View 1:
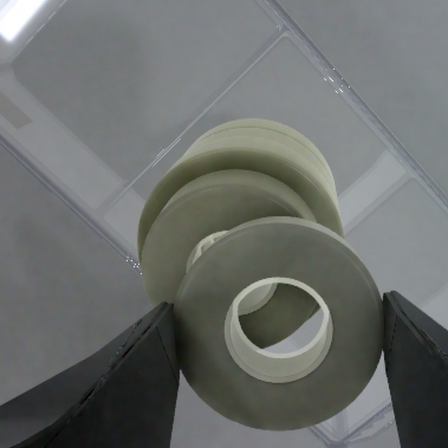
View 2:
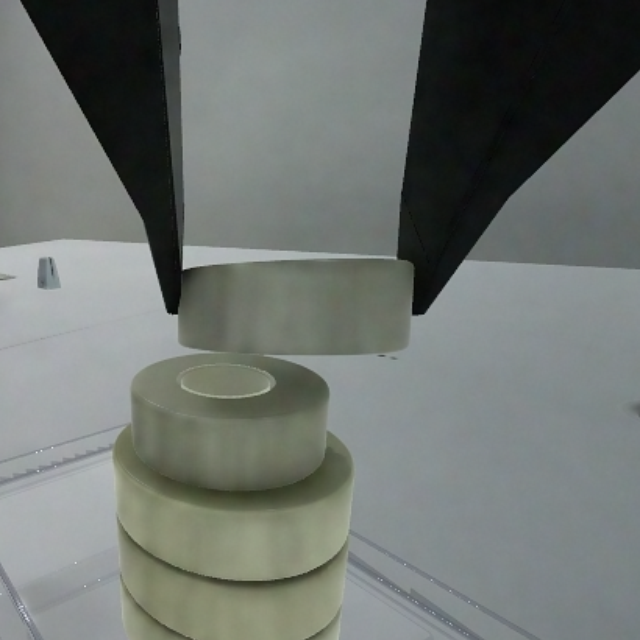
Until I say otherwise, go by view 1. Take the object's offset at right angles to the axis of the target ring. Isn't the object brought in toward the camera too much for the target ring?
No
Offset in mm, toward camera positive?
-3 mm
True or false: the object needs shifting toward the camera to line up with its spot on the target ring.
True
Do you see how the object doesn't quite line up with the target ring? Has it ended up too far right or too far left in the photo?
It's ended up too far right.
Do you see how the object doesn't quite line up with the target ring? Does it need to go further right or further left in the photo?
It needs to go further left.
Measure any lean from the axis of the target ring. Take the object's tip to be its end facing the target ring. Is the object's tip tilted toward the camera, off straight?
No.
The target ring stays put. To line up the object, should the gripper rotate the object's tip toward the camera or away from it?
Rotate the tip 12° toward the camera.
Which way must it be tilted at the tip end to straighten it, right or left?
left
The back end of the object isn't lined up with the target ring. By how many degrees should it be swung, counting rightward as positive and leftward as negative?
+2°
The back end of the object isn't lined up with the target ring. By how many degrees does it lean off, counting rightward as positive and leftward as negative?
-2°
